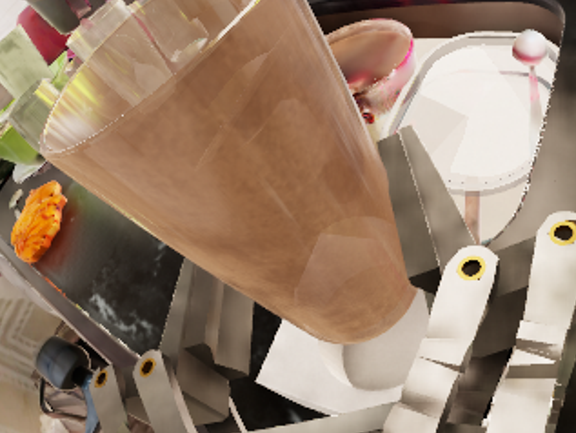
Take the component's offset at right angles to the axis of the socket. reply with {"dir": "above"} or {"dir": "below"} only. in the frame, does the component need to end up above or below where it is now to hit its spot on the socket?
{"dir": "below"}
